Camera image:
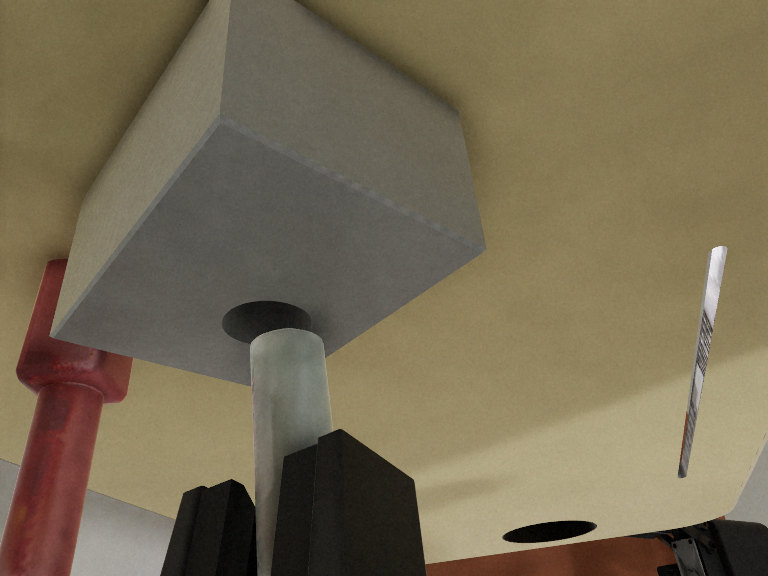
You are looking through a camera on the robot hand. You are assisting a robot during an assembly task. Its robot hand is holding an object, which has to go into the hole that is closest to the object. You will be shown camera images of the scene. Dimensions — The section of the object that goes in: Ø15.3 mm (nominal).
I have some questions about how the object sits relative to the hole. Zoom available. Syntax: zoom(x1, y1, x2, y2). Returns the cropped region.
zoom(150, 270, 370, 490)
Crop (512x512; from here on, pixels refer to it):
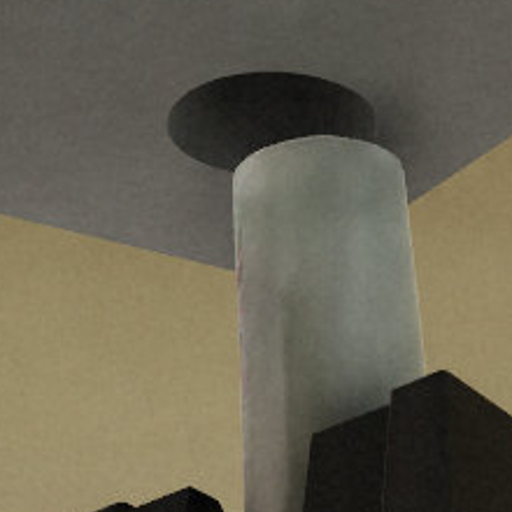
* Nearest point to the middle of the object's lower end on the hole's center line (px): [272, 152]
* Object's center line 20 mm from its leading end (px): [330, 377]
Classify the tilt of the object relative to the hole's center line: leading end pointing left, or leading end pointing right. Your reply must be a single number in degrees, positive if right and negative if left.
-3.6
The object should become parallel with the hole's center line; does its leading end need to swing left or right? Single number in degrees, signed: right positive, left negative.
3.6
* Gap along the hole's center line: 0.26 cm
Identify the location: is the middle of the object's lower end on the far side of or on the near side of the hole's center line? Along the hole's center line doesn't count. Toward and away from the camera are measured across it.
Far side
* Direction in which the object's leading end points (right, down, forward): [-0.13, -0.84, 0.53]
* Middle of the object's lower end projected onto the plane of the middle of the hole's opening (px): [318, 137]
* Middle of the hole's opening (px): [273, 127]
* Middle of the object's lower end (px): [317, 162]
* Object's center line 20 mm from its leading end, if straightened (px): [315, 377]
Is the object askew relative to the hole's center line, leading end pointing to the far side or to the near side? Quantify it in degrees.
Near side, 0.4°
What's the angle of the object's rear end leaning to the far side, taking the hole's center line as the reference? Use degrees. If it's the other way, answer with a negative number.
0.4
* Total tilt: 3.6°
